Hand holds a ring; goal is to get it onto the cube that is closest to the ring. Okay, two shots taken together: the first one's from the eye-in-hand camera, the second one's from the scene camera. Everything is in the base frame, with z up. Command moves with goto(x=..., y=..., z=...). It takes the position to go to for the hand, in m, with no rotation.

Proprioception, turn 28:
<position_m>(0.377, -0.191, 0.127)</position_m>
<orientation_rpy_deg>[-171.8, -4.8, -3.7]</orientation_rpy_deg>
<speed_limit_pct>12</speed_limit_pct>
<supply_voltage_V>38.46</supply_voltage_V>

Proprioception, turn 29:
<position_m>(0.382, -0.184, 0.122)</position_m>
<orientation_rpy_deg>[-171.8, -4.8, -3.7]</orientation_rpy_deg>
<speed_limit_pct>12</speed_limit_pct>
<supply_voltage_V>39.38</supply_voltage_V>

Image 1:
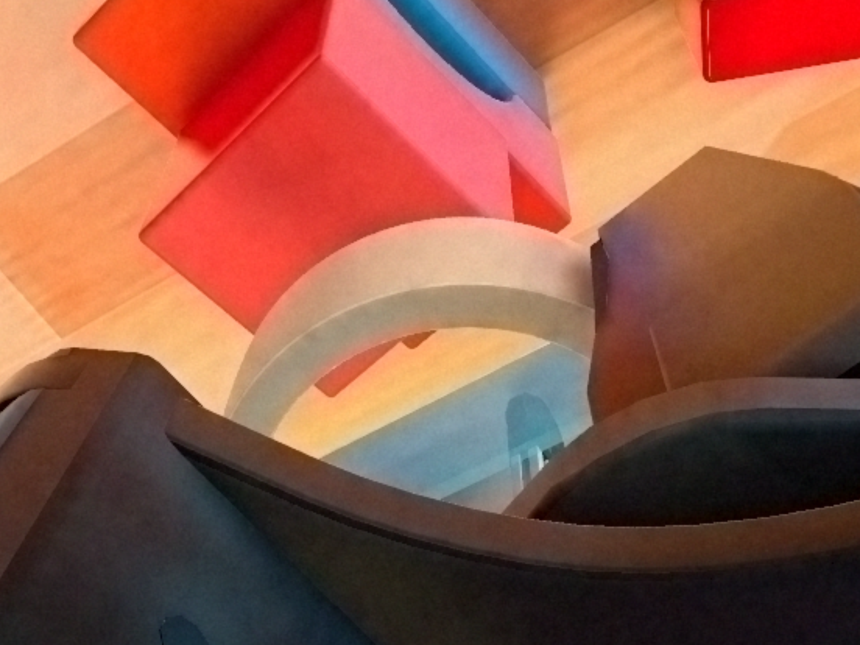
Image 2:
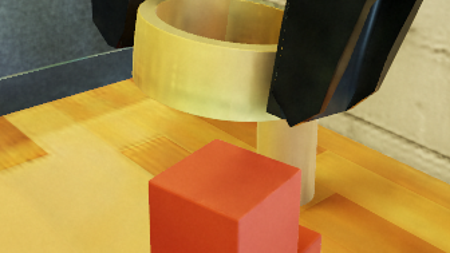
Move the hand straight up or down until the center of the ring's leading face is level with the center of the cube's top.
goto(x=0.382, y=-0.184, z=0.090)
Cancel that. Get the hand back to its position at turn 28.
goto(x=0.377, y=-0.191, z=0.127)
